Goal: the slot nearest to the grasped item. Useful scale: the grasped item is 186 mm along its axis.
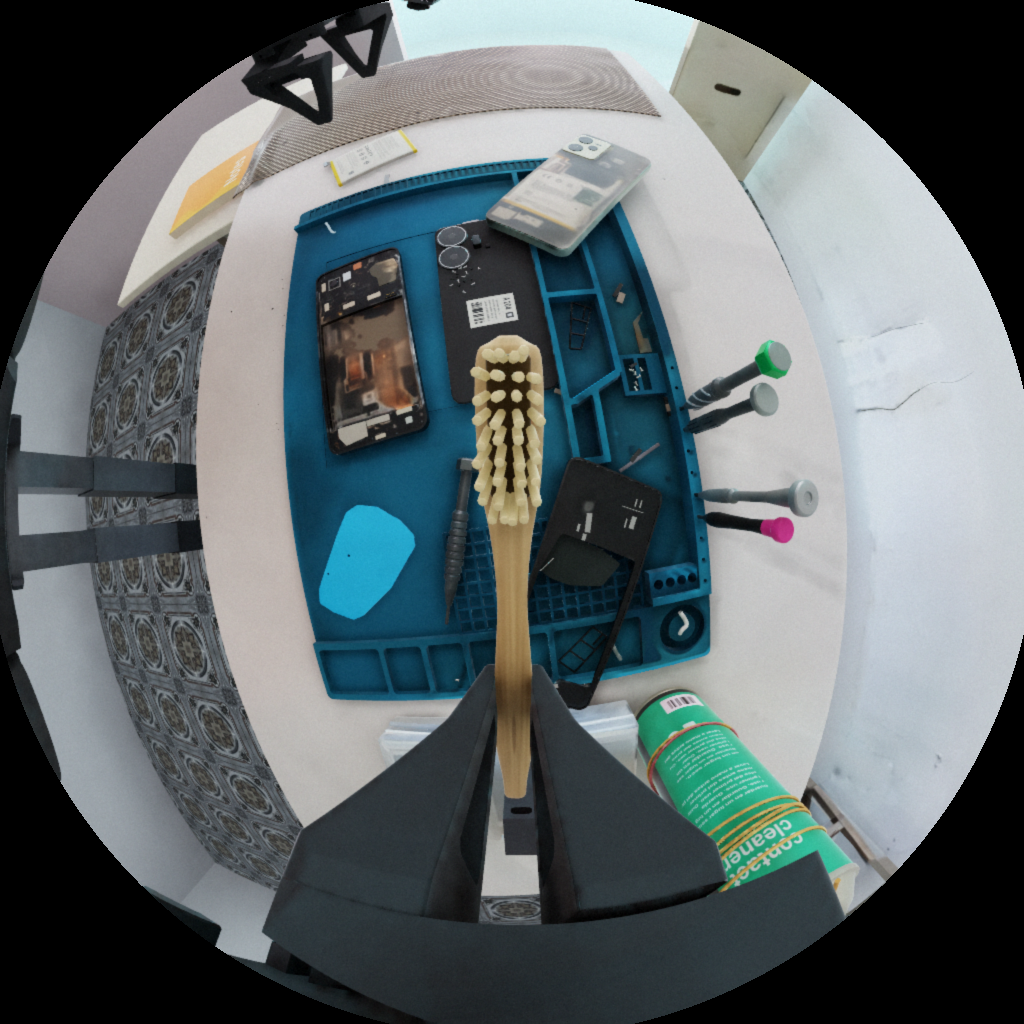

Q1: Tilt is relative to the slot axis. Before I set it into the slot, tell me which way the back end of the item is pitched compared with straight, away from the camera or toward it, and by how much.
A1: Toward the camera by 25.6°

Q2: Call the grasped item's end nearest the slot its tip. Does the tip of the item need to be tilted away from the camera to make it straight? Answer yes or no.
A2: no

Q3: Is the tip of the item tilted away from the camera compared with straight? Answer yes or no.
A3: yes

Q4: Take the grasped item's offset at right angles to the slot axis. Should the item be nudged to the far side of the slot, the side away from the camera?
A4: Yes

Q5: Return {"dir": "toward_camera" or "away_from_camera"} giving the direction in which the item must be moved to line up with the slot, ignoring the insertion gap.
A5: {"dir": "away_from_camera"}

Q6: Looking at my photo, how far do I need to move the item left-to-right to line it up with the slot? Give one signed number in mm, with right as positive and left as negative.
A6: +2.8 mm

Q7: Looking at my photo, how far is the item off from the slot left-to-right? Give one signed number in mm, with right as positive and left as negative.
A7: -2.8 mm

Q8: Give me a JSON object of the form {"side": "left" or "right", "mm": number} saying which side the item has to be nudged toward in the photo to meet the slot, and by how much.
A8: {"side": "right", "mm": 2.8}
